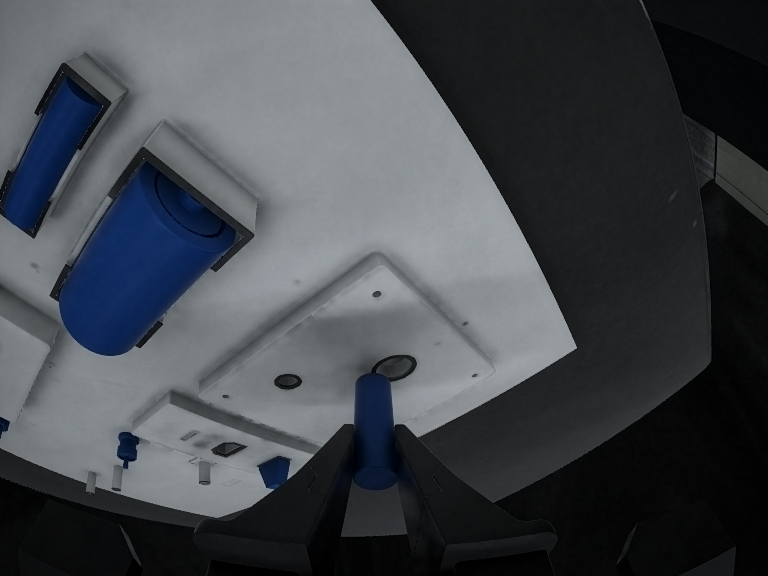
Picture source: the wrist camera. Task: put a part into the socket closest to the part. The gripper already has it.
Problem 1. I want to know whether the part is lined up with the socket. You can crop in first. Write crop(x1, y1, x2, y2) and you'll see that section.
crop(280, 340, 480, 540)
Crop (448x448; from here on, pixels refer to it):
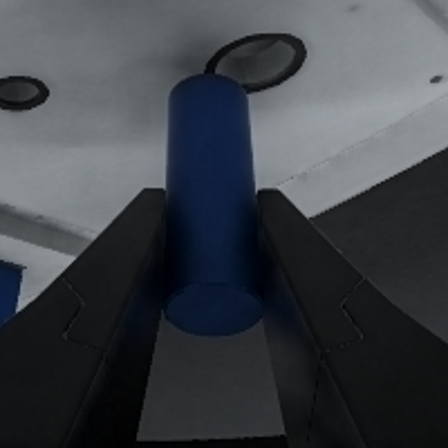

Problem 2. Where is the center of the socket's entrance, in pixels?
(255, 64)

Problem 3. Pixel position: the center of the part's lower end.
(208, 101)

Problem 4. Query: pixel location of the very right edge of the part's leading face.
(248, 95)

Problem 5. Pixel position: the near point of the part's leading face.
(201, 71)

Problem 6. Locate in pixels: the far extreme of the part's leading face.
(214, 129)

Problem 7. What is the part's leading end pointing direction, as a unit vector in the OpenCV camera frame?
[-0.04, -0.48, 0.88]

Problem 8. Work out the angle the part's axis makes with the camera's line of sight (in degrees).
43.1°

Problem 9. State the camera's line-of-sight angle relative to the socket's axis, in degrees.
57.6°

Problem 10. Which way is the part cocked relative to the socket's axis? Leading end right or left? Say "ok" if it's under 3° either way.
Right

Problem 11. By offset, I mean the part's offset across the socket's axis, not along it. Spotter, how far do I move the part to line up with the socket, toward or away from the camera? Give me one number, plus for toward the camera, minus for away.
-4.3 mm

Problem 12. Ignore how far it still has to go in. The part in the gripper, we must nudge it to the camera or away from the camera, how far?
Away from the camera, 4.3 mm.

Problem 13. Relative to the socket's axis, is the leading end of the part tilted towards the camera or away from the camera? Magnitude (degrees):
Away, 17.1°

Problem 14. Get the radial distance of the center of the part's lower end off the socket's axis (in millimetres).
12.1 mm
